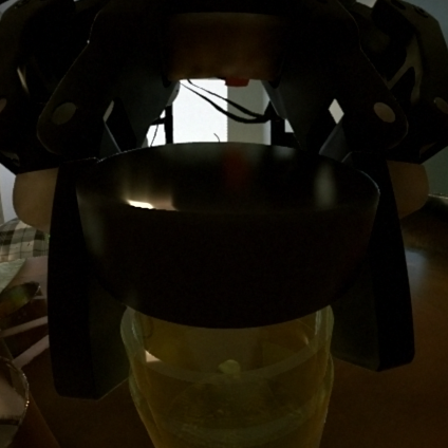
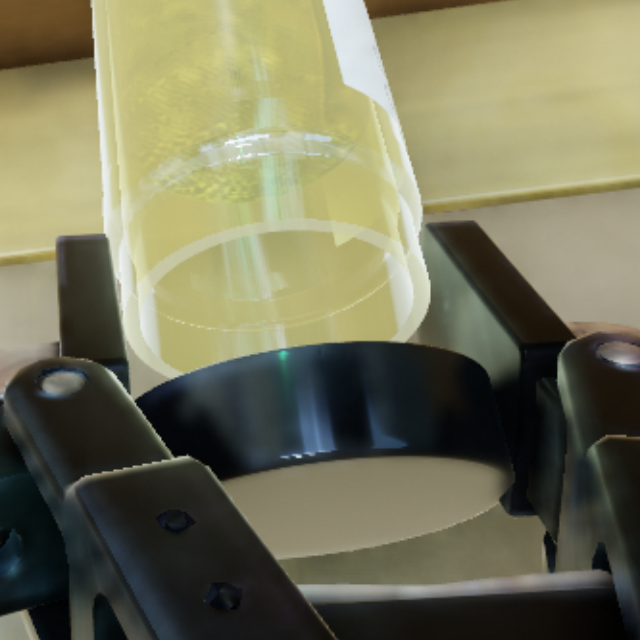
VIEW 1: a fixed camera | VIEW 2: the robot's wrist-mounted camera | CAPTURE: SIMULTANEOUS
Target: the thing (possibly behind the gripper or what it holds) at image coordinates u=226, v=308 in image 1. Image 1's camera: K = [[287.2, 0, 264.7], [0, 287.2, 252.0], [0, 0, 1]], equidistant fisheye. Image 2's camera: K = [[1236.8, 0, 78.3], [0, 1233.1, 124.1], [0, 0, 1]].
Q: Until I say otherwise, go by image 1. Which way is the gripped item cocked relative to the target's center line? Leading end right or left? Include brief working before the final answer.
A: Leading end at [226, 233]
10 mm back along its center line: [228, 173]
If it were straight, that would be at [224, 171]
The difference has a component of 3.4 px right
At about 6.51 px/mm, that's 3.4 / 6.51 = 0.5 mm
Its back end leans asin(0.5 / 10) = 3° that way, so its leading end points left
So: left
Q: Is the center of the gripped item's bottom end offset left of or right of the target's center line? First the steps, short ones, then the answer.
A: Leading end at [226, 233], target at [226, 308]
Gap along the axis ≈ 14.0 mm
Pushed straight on, it lands at [229, 307]
Its miss has a component of 3.9 px right
Scale that way ≈ 5.5 px/mm
Offset = 3.9 / 5.5 = 0.7 mm
So: right
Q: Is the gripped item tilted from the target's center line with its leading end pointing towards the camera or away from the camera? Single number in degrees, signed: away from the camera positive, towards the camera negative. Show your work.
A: If it were straight, the gripped item would be seen about 75° from end-on
It's seen about 64° from end-on
Its back end leans 75 - 64 = 11° towards the camera, so its leading end points away from the camera
So: 11
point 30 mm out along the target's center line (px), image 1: [219, 133]
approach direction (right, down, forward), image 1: [0.00, 0.94, 0.33]
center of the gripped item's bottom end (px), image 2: [299, 411]
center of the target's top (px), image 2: [276, 314]
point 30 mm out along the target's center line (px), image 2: [315, 542]
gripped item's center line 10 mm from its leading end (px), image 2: [314, 496]
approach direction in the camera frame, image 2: [-0.03, -0.73, 0.68]
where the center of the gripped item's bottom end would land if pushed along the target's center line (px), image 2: [281, 313]
